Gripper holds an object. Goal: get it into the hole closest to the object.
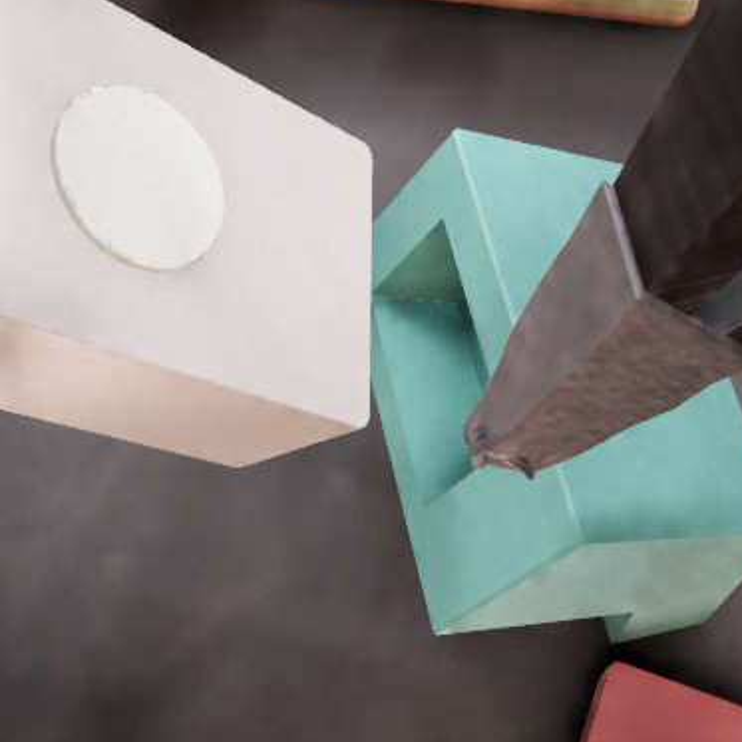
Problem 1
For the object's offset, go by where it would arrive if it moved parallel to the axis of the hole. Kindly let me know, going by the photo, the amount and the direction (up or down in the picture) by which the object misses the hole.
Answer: Up, 6 mm

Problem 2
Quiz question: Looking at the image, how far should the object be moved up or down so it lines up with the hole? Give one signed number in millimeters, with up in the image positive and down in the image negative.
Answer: -6 mm

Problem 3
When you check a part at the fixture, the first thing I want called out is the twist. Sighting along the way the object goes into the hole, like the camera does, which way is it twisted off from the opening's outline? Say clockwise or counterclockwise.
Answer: clockwise

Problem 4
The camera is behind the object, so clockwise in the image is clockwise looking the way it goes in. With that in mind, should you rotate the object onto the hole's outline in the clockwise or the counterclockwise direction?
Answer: Rotate it in the counterclockwise direction.

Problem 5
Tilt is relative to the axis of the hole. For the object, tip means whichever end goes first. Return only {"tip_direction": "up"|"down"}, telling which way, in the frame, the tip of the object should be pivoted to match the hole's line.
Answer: {"tip_direction": "up"}

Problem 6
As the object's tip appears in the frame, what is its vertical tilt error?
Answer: Tip tilted down

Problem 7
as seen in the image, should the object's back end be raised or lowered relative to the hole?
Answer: it should be lowered.

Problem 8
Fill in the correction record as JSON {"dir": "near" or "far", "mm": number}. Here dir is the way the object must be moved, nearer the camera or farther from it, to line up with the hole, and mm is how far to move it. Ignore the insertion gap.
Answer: {"dir": "far", "mm": 16}

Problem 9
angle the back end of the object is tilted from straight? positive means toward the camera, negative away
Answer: +9°
